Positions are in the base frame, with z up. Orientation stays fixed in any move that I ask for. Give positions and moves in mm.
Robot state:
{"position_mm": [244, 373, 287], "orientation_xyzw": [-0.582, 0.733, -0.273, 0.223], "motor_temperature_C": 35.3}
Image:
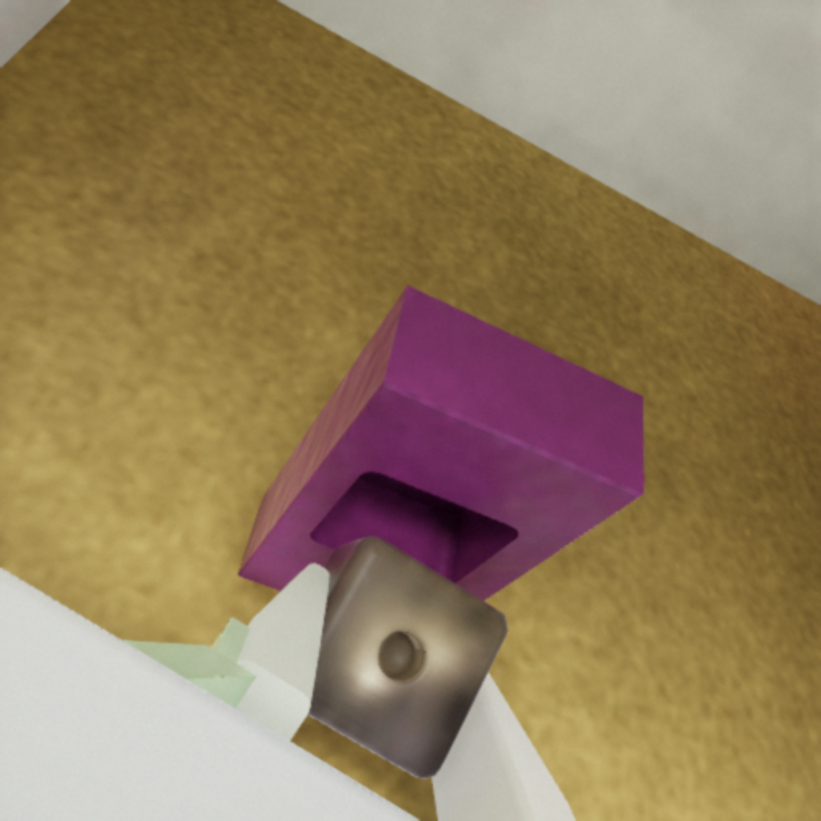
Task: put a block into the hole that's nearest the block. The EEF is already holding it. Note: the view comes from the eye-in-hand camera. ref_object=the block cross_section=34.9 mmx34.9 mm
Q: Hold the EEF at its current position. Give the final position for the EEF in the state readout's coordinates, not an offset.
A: [244, 373, 287]
